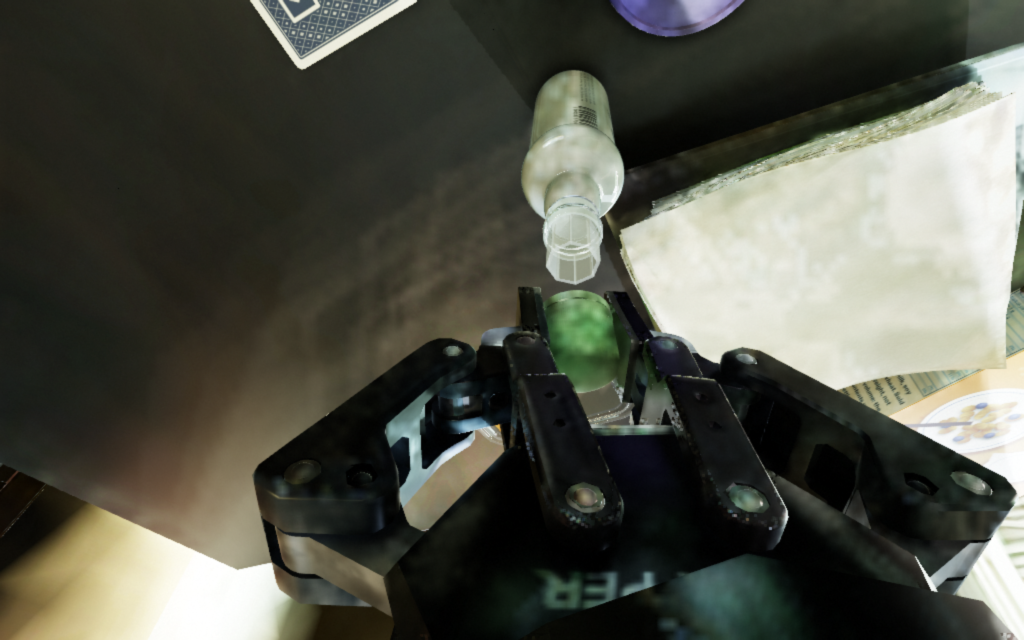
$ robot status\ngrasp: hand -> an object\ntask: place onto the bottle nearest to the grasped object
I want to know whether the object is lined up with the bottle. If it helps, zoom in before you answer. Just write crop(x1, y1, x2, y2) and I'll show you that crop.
crop(460, 170, 680, 390)
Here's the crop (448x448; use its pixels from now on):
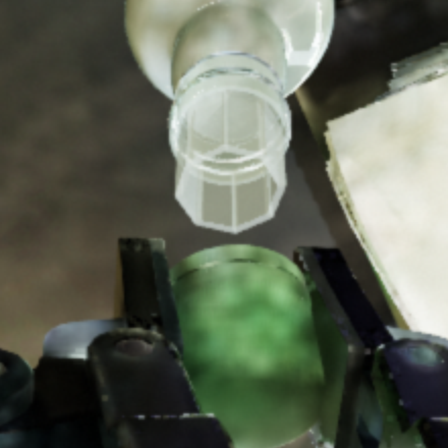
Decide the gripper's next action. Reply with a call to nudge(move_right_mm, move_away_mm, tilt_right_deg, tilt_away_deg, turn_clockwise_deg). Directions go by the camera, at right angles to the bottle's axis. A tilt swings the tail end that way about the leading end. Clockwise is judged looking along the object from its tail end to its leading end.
nudge(0.1, 1.6, -5, -5, 0)
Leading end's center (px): x=230, y=298
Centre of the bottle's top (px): x=229, y=190
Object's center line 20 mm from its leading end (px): x=242, y=395
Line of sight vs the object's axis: 48°
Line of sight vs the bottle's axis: 37°
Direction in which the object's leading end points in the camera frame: [-0.01, -0.74, 0.67]
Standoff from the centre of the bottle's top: 31 mm
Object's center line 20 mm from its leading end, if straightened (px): x=231, y=388
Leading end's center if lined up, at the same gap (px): x=231, y=304
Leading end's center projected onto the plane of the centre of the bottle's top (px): x=229, y=183
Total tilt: 7°
